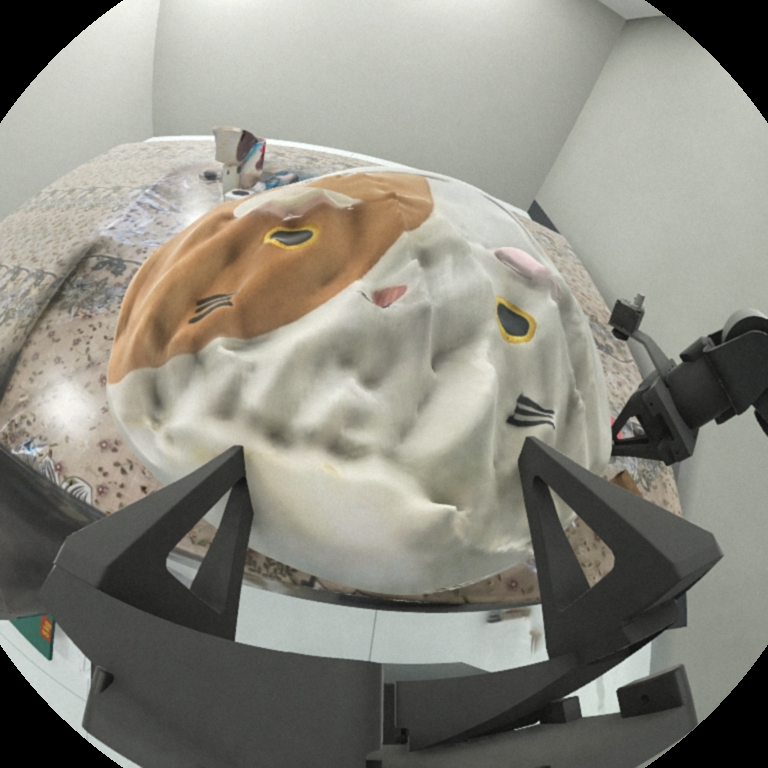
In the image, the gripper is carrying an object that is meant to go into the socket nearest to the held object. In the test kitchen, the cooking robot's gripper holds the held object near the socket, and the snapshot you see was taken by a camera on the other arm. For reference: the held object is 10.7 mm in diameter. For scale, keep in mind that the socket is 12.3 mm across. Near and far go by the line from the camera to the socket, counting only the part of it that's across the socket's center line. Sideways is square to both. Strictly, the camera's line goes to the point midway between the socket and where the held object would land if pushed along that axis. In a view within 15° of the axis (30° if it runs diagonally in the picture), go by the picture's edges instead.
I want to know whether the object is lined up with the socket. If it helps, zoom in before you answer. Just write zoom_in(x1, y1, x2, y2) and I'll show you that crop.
zoom_in(540, 410, 640, 510)
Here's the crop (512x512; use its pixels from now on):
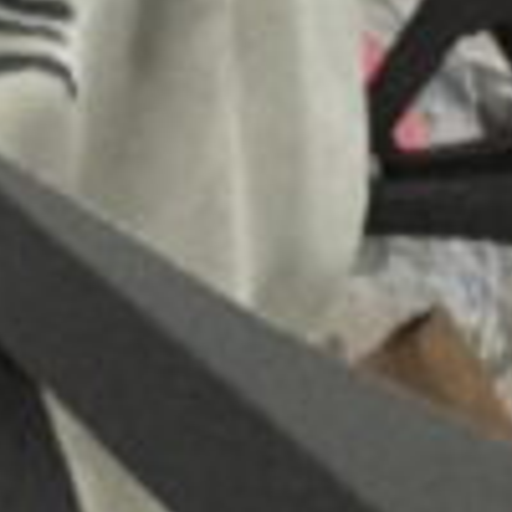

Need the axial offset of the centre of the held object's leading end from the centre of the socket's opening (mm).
17 mm

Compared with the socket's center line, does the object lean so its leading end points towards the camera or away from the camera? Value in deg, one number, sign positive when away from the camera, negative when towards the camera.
17

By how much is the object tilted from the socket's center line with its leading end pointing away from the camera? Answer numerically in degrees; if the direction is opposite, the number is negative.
17

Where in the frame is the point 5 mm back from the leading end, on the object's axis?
[363, 245]

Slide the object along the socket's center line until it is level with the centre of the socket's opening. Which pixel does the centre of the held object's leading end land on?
[405, 332]

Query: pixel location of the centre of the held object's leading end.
[366, 266]

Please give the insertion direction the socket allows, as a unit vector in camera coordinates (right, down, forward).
[0.47, 0.78, -0.40]

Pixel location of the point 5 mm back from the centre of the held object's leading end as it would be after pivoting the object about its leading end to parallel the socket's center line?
[354, 247]

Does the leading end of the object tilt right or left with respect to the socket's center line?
Left

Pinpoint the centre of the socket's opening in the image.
[407, 330]

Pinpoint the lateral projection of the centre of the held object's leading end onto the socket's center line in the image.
[367, 265]
